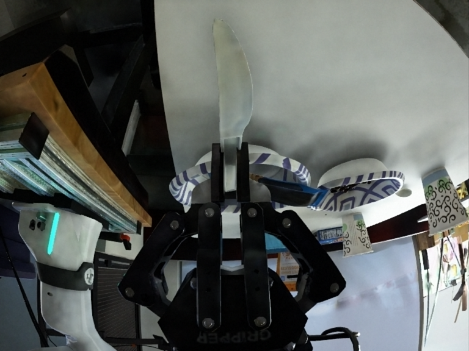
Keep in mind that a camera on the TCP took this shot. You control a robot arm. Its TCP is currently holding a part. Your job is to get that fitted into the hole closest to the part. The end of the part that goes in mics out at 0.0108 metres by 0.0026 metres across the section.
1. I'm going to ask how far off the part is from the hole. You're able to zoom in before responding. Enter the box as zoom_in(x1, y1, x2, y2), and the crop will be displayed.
zoom_in(180, 120, 280, 220)
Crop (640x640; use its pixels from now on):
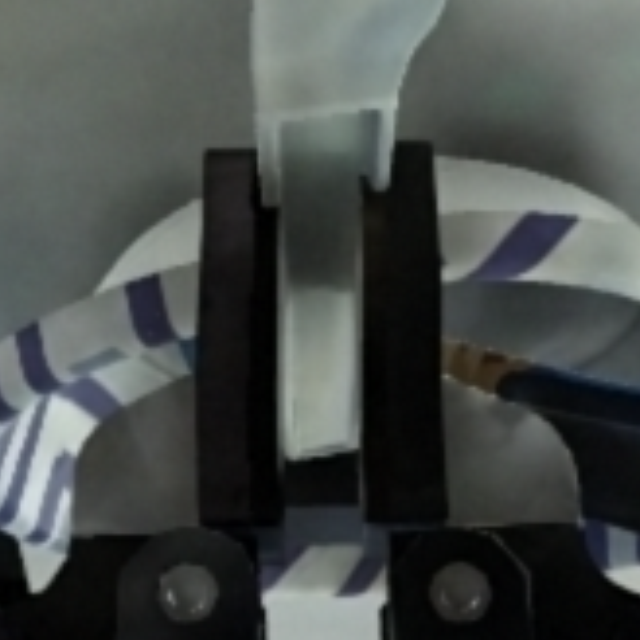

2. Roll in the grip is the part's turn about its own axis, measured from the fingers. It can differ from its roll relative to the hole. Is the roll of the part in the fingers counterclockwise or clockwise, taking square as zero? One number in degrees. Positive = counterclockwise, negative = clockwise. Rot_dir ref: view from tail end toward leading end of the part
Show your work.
Across its leading end, its midline runs from (284, 454) to (361, 442)
Square in the fingers, that would run from (284, 448) to (362, 447)
So it's rolled about 9° counterclockwise
Answer: 9

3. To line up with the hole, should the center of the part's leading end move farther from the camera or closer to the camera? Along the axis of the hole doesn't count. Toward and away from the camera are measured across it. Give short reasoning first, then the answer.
Leading end at (323, 448), hole at (322, 453)
Gap along the axis ≈ 5.9 mm
Pushed straight in, it lands at (323, 463)
Its miss has a component of 10.4 px closer to the camera
Scale that way ≈ 6.66 px/mm
Offset = 10.4 / 6.66 = 1.6 mm
Answer: farther

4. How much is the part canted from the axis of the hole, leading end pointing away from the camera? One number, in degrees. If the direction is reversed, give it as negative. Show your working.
If it were straight, the part would be seen about 22° from end-on
It's seen about 24° from end-on
Its tail end leans 24 - 22 = 2° farther from the camera, so its leading end points closer to the camera
Answer: -2

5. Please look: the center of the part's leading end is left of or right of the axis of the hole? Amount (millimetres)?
right, 0.1 mm

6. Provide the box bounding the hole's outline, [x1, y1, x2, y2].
[281, 441, 363, 464]

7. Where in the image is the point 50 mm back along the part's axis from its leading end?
(321, 251)

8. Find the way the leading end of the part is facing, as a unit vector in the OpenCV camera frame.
[-0.01, 0.46, 0.89]

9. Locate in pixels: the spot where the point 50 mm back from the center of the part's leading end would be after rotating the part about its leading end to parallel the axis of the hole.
(317, 265)
